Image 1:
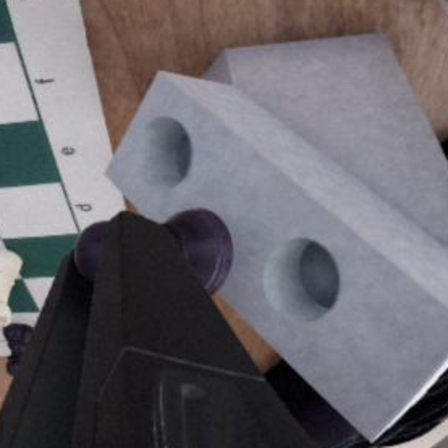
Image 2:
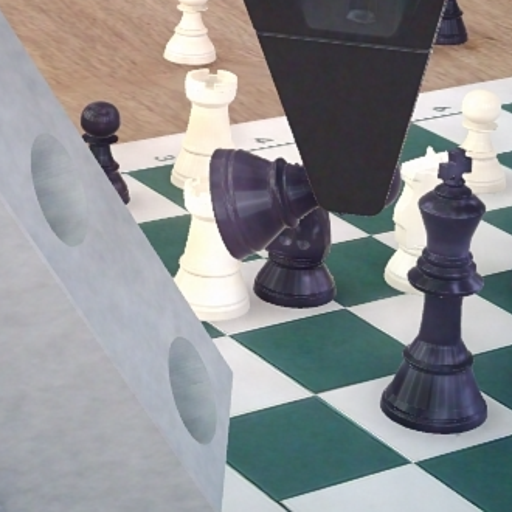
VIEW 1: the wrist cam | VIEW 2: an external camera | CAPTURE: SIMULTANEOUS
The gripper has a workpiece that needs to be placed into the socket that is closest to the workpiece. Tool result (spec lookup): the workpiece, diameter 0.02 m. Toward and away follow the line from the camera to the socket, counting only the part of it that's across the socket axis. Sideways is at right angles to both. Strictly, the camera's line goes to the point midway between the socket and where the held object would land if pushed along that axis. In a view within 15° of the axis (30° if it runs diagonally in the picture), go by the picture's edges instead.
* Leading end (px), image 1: (197, 253)
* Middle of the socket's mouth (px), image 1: (300, 280)
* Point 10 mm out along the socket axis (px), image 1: (279, 286)
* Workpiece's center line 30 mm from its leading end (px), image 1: (88, 252)
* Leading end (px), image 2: (228, 204)
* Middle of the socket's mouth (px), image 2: (59, 189)
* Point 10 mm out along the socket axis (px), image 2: (109, 173)
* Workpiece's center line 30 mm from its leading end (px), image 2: (392, 171)
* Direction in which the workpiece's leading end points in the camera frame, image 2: [-0.93, 0.21, 0.30]
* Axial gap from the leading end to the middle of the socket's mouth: 26.5 mm
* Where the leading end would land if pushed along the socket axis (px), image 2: (95, 245)
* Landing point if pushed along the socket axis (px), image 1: (262, 244)
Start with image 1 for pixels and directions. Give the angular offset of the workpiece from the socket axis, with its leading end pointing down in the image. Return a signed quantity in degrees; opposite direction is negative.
+5
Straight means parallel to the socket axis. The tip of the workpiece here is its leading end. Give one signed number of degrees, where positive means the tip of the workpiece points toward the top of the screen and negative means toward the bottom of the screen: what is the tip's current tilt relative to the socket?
-5
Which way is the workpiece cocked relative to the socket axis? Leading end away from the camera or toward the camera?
Toward
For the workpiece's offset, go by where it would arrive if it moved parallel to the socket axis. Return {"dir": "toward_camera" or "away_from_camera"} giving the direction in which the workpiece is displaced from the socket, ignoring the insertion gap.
{"dir": "away_from_camera"}
